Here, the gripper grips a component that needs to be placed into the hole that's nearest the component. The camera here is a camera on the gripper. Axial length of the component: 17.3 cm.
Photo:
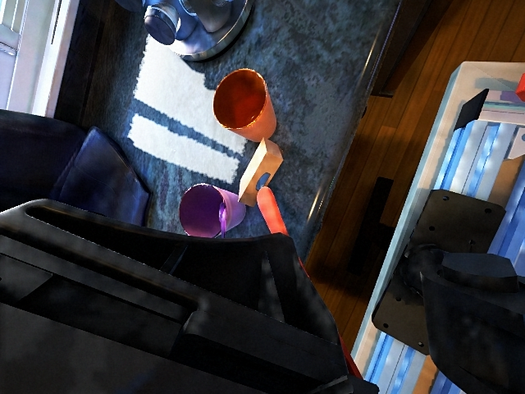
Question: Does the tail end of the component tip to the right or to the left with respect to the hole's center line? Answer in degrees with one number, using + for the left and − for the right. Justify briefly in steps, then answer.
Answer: Leading end at (261, 191)
50 mm back along its center line: (275, 222)
If it were straight, that would be at (264, 222)
The difference has a component of 11.0 px to the right
At about 1.16 px/mm, that's 11.0 / 1.16 = 9.5 mm
Its tail end leans asin(9.5 / 50) = 11° that way, so its leading end points to the left
Answer: -11
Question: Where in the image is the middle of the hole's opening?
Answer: (261, 181)
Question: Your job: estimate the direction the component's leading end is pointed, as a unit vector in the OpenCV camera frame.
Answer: [-0.24, -0.56, 0.79]
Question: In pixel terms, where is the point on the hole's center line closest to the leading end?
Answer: (262, 190)
